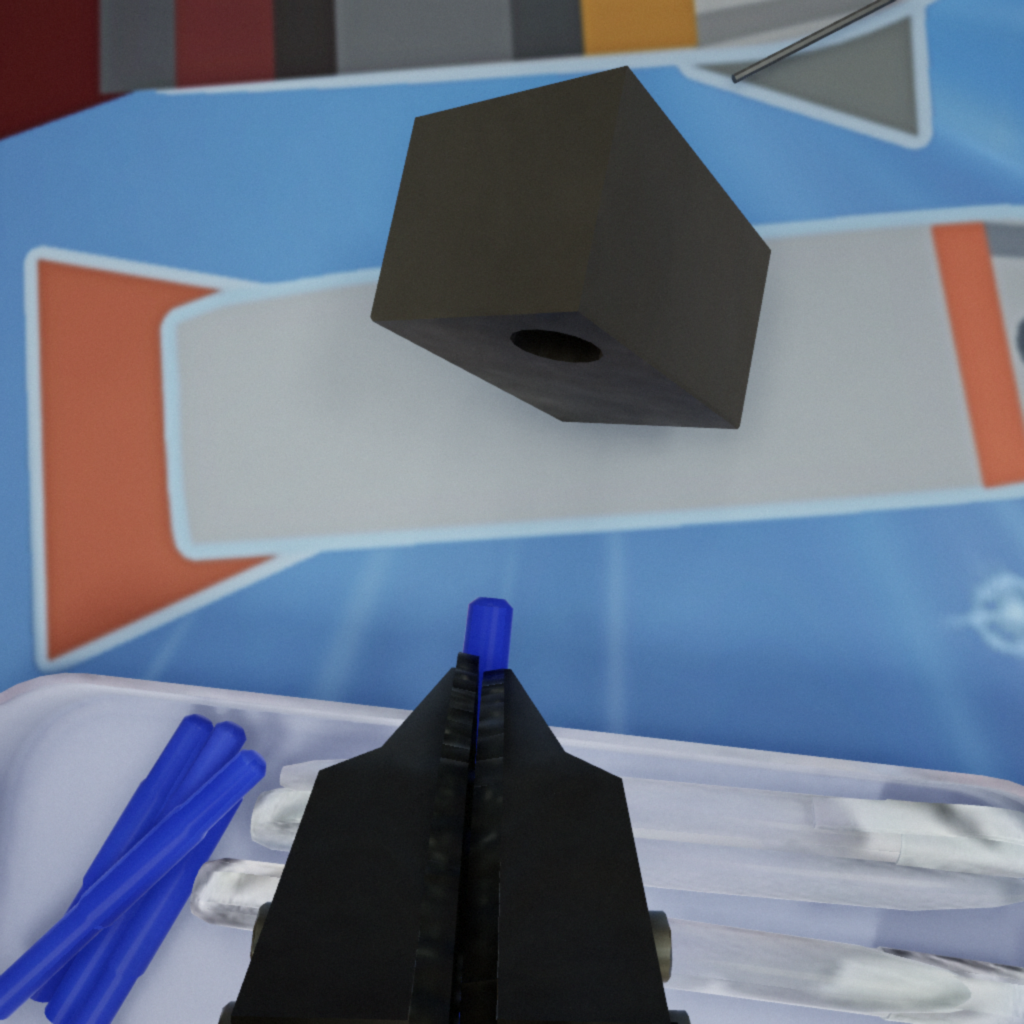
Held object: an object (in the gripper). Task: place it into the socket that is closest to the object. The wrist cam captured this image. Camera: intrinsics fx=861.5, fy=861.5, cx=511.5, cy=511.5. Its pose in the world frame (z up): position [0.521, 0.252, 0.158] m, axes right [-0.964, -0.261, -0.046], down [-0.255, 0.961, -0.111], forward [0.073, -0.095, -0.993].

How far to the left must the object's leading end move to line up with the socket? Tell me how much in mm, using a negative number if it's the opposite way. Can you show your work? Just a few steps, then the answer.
Leading end at [491, 597], socket at [556, 346]
Gap along the axis ≈ 34.5 mm
Pushed straight in, it lands at [542, 347]
Its miss has a component of 13.0 px to the left
Scale that way ≈ 7.41 px/mm
Offset = 13.0 / 7.41 = 1.8 mm
So: -1.8
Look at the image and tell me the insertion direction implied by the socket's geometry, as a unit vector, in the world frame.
[0.06, -1.00, 0.00]
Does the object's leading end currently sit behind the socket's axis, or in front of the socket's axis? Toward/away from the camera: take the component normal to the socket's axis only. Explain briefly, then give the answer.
Leading end at [491, 597], socket at [556, 346]
Gap along the axis ≈ 34.5 mm
Pushed straight in, it lands at [542, 347]
Its miss has a component of 3.8 px away from the viewer
Scale that way ≈ 2.18 px/mm
Offset = 3.8 / 2.18 = 1.7 mm
So: behind
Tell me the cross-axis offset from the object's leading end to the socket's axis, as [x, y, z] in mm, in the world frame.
[-1.9, -0.1, 1.6]
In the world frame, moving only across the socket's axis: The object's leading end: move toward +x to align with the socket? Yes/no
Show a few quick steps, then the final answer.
Move to the right ≈ 1.7 mm, along [-1.00, -0.06, -0.06]
Move away from the viewer ≈ -1.7 mm, along [0.06, 0.00, -1.00]
x: 1.7 × -1.0 + -1.7 × 0.06 = -1.8 mm
So: no
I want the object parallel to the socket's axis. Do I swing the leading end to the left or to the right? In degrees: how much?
5° right
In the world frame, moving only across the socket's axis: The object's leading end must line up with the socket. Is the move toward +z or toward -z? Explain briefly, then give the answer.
Move to the right ≈ 1.7 mm, along [-1.00, -0.06, -0.06]
Move away from the viewer ≈ -1.7 mm, along [0.06, 0.00, -1.00]
z: 1.7 × -0.06 + -1.7 × -1.0 = 1.6 mm
So: +z
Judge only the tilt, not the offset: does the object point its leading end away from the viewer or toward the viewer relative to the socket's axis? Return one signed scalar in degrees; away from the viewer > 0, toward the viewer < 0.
0
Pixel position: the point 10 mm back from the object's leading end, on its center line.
[483, 674]
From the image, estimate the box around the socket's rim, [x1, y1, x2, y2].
[510, 329, 602, 362]
